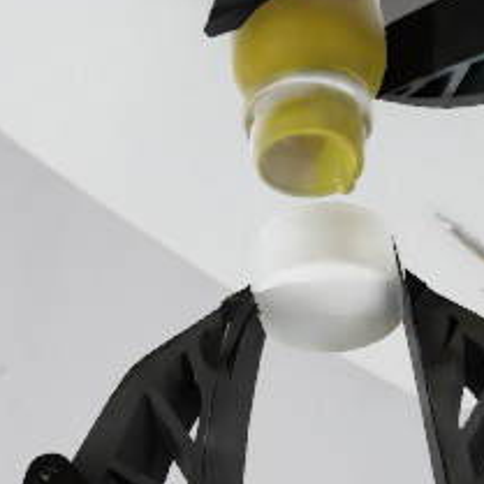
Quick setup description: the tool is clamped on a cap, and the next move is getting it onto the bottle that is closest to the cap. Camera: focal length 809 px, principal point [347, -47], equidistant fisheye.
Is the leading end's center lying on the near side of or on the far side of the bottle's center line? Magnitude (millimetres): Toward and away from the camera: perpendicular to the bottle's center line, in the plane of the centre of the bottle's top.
far side, 0.1 mm
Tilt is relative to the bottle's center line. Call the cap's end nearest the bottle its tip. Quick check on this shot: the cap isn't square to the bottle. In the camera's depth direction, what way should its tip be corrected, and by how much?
Toward the camera, 7°
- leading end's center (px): [327, 251]
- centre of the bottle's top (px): [311, 169]
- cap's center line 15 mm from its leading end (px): [329, 307]
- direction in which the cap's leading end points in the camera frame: [-0.04, -0.48, 0.88]
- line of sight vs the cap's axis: 50°
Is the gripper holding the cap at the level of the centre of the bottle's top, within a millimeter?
no
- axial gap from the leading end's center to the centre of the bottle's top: 22.9 mm
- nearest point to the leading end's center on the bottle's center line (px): [313, 251]
